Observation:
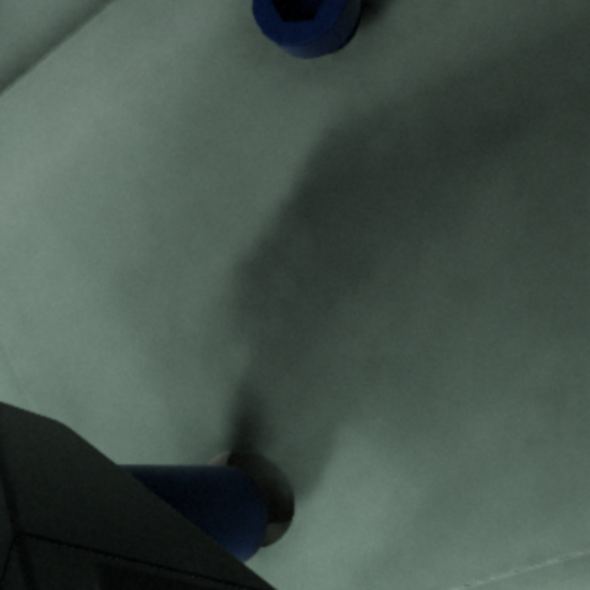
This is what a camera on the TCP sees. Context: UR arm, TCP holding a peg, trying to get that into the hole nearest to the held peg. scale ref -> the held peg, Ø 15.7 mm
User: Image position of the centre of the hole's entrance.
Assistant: (244, 500)
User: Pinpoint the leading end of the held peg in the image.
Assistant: (227, 515)
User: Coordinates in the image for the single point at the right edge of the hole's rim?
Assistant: (294, 507)
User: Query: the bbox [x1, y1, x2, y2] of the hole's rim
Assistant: [197, 450, 294, 548]
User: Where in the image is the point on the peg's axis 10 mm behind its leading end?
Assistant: (186, 518)
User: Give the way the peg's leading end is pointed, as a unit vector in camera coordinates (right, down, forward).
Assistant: [0.68, 0.05, 0.73]
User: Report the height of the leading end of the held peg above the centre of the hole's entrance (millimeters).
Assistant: 8.0
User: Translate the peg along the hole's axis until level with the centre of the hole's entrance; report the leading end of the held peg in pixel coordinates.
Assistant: (244, 501)
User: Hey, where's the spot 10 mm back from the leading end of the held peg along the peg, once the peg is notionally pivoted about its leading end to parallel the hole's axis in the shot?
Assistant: (203, 535)
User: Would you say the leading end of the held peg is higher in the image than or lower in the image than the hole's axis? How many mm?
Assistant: 0.2 mm lower
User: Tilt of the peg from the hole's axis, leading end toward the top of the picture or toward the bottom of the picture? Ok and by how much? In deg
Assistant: 12° down
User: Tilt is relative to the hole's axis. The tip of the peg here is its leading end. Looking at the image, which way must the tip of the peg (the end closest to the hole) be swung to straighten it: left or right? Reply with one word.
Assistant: left
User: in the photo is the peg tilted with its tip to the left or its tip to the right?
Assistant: right
